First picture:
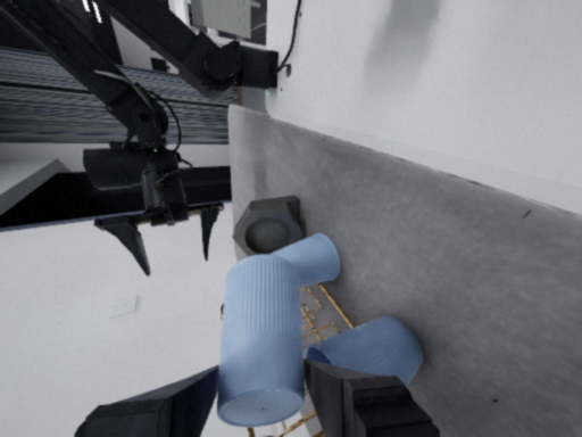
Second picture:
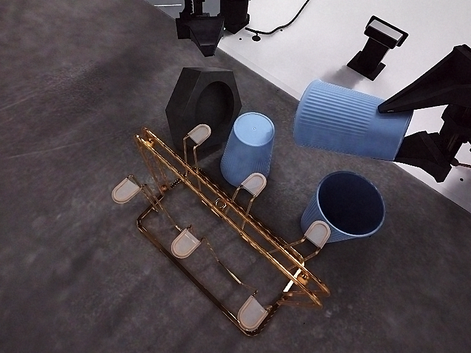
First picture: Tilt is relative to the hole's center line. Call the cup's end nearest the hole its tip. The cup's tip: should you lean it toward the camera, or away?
toward

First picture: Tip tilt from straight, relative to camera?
3.1° away from the camera.

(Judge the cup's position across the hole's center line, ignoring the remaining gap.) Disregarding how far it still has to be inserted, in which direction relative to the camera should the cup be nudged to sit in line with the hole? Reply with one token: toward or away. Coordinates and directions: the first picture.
away

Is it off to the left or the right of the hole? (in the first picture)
left
